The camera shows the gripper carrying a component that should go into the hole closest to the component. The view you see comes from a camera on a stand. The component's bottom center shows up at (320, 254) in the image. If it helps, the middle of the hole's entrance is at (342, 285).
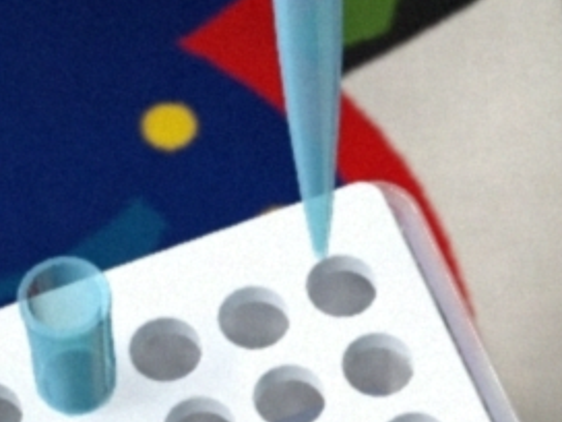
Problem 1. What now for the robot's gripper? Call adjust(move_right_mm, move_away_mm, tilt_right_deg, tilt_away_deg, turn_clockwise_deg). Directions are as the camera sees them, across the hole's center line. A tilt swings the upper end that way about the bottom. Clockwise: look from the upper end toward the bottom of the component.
adjust(2.4, -1.3, 1, -6, 0)
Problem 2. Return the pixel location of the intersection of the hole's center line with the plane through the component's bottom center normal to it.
(342, 264)
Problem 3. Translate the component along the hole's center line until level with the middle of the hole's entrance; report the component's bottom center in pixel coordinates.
(321, 275)
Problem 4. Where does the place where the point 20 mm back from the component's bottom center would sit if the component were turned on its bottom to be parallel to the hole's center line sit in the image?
(318, 163)
